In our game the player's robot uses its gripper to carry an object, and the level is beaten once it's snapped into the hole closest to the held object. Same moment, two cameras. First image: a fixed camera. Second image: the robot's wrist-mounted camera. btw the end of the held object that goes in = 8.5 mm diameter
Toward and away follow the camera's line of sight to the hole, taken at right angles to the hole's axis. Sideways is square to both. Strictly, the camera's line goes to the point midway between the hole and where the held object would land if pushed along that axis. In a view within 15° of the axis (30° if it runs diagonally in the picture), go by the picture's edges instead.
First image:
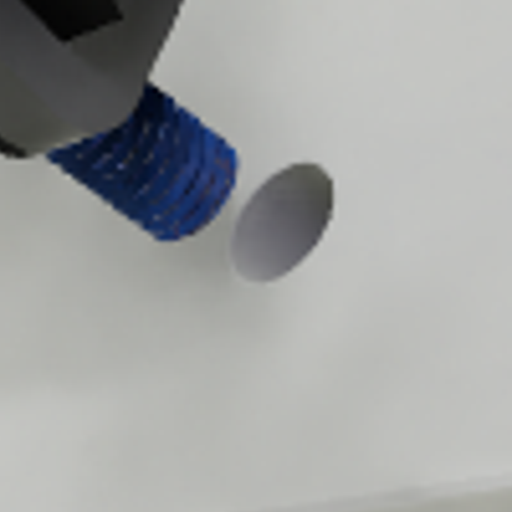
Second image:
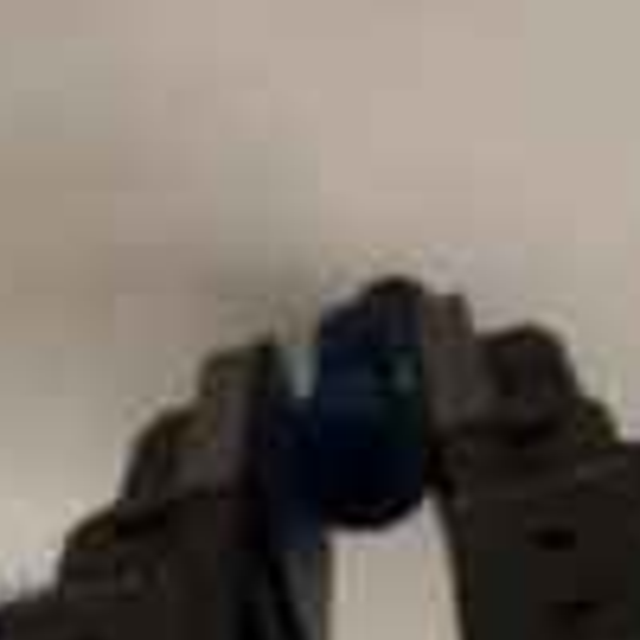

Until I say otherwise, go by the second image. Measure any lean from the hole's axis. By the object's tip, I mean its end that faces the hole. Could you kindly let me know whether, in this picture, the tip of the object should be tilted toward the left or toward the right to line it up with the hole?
The tip should be tilted toward the left.
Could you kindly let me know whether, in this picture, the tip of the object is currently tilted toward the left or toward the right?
The tip is tilted toward the right.
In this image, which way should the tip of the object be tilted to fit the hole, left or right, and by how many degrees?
Left, 2 degrees
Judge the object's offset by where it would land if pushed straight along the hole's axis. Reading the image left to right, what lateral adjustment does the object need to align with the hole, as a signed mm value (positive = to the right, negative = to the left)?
+4.2 mm
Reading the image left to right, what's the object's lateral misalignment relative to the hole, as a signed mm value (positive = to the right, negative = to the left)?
-4.2 mm
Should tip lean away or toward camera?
toward
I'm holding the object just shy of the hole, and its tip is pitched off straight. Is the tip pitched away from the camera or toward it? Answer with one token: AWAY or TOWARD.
AWAY
